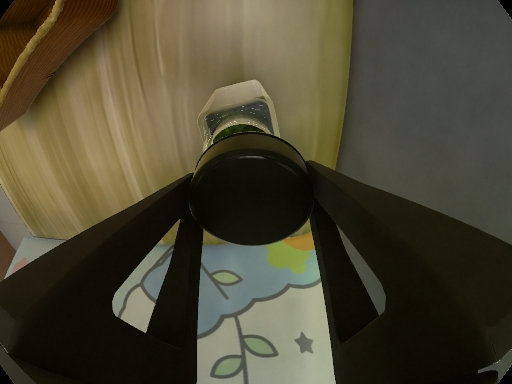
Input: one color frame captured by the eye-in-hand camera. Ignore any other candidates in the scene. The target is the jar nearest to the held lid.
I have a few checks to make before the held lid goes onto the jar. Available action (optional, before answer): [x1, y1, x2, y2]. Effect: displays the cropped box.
[160, 80, 330, 250]
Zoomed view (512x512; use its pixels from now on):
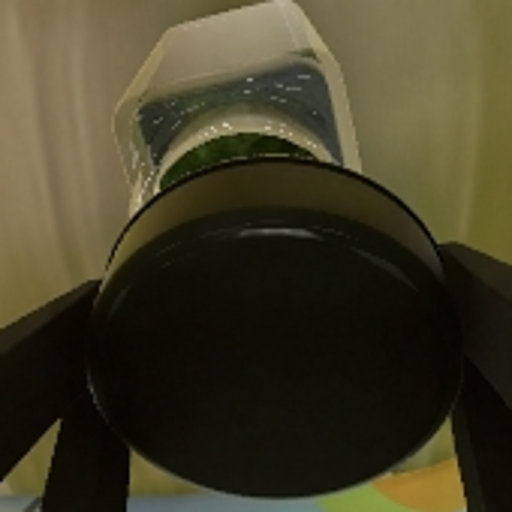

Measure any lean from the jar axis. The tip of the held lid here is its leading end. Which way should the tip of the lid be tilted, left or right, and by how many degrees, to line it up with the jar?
Left, 3 degrees

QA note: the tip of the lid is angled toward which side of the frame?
Right

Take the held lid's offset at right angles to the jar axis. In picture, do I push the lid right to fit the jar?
No

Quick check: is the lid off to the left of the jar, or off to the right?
It's off to the right.
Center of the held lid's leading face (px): (275, 316)
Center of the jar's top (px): (246, 232)
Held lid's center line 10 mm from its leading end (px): (274, 370)
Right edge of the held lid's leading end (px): (447, 316)
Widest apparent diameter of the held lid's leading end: 345 px
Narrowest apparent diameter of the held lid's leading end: 281 px
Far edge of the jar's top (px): (251, 330)
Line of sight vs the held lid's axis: 37 degrees
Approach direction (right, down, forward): [-0.06, -0.60, 0.80]
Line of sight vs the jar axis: 27 degrees
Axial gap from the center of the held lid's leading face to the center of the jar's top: 23 mm
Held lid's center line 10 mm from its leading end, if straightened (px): (279, 367)
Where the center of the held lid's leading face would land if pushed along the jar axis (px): (269, 231)
